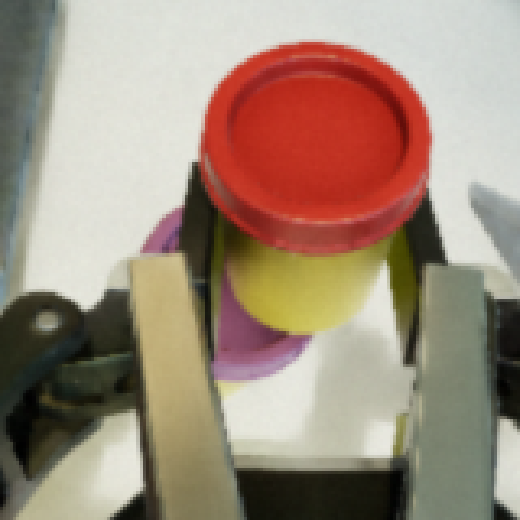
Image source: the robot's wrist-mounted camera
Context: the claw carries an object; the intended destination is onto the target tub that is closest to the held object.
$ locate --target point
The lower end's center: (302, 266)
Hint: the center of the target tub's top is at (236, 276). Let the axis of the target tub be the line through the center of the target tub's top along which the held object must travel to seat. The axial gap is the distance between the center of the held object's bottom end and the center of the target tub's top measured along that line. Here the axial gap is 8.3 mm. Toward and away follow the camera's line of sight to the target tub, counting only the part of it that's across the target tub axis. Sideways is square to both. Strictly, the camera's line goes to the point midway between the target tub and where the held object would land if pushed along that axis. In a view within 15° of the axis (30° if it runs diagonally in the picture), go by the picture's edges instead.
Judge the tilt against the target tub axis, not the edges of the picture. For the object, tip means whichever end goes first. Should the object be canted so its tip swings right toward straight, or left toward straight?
Left
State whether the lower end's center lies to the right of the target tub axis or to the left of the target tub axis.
right
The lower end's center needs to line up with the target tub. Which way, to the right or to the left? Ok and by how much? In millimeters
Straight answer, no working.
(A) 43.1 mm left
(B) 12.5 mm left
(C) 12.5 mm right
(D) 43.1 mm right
B
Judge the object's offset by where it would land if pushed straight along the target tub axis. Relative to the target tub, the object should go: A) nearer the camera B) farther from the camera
A
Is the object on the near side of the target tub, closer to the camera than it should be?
No
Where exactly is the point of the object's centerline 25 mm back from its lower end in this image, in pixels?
(308, 214)
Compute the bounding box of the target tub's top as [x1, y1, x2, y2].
[140, 193, 327, 367]
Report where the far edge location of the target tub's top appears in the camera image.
(279, 208)
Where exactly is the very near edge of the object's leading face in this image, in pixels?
(268, 328)
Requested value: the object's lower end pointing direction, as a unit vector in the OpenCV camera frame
[-0.04, 0.66, 0.75]
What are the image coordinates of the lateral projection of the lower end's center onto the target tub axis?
(243, 262)
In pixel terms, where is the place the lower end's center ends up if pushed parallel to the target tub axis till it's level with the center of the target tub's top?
(293, 280)
